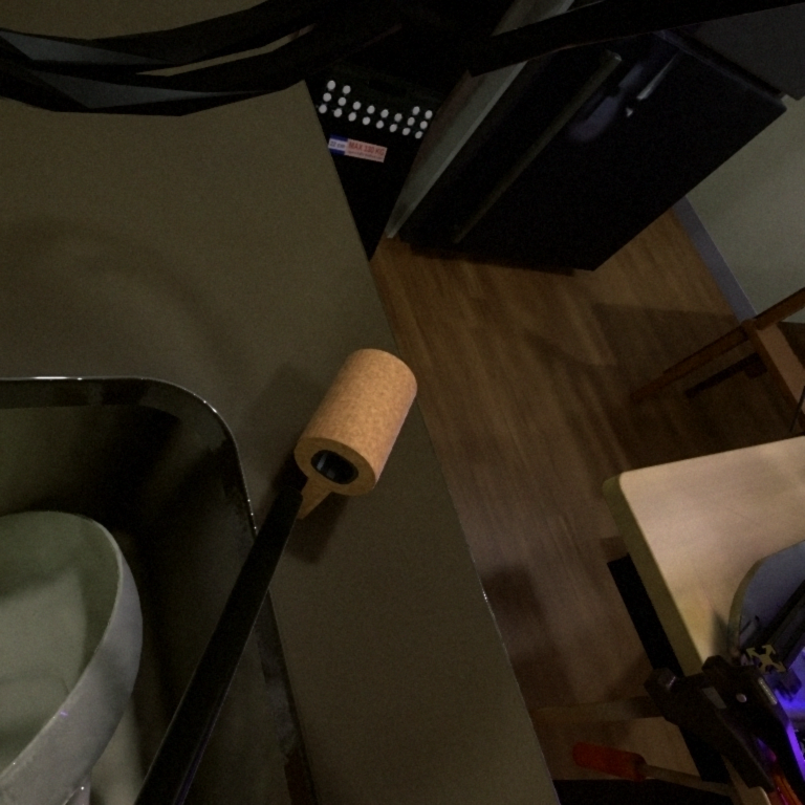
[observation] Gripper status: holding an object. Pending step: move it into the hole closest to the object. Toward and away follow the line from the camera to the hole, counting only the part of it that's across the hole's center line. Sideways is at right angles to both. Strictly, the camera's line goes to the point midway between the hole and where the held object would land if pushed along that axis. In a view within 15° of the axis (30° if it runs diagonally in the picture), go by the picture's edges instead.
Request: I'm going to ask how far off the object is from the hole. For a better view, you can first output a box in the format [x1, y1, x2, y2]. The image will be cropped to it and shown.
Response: [230, 370, 440, 580]
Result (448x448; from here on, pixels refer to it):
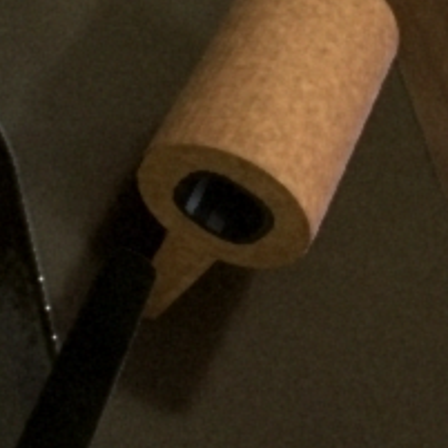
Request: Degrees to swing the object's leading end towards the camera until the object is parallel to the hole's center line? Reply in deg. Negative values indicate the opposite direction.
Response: 21
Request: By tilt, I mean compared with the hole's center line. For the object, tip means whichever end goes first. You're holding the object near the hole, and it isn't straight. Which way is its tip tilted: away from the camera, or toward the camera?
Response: away
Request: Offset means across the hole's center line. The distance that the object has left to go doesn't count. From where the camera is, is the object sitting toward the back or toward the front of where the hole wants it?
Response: front
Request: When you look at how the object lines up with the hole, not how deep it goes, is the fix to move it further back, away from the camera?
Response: Yes
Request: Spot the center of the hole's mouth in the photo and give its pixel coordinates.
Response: [223, 208]
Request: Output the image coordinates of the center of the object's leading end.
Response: [129, 268]
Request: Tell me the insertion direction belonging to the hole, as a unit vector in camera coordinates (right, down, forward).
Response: [0.31, -0.68, 0.66]
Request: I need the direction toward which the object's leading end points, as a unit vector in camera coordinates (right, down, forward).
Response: [0.10, -0.48, 0.87]
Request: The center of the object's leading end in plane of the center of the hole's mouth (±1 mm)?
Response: no
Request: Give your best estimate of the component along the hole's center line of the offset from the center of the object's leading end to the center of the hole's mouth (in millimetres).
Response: 18
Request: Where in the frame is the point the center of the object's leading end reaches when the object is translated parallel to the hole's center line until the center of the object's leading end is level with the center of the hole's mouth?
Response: [183, 171]
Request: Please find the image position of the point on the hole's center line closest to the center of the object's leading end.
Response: [173, 306]
